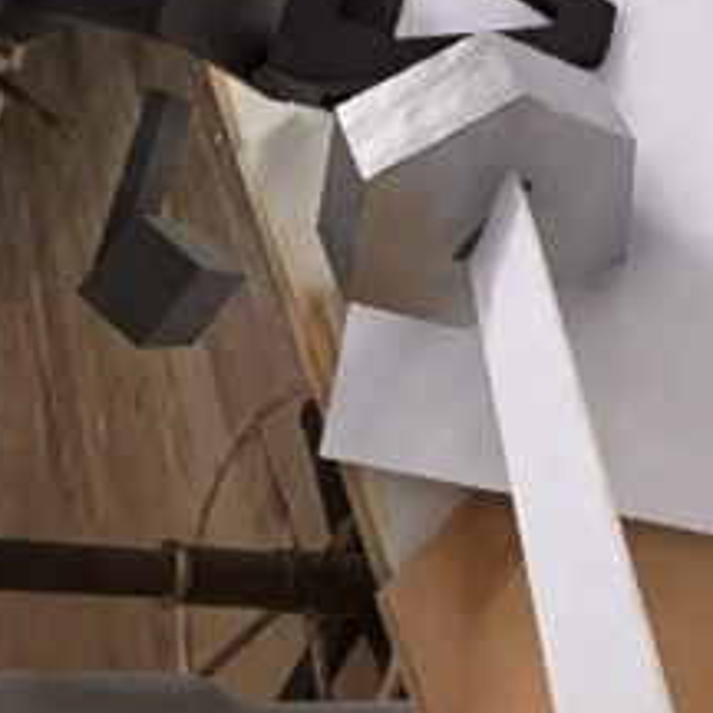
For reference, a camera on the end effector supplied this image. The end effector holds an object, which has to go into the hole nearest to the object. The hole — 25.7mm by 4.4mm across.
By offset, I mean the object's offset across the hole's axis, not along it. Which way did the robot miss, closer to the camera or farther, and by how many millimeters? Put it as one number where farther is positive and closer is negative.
-9 mm
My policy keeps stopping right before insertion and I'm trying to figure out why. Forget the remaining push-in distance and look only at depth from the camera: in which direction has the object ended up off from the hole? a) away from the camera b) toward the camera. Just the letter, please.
b
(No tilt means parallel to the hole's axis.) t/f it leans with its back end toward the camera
true
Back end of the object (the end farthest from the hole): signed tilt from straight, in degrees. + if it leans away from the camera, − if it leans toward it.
-21.2°
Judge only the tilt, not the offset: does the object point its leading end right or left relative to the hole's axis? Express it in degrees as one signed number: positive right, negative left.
7.1
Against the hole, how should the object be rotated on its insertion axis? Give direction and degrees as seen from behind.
Clockwise 15.1°
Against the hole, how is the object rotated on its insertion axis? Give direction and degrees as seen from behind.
Anticlockwise 15.1°
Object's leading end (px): (493,218)
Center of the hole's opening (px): (492,221)
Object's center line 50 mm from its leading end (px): (529,369)
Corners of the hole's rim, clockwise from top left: (521,179), (535,183), (463,262), (449,258)
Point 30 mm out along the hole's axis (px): (544,329)
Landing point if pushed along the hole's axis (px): (483,197)
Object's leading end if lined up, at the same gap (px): (502,242)
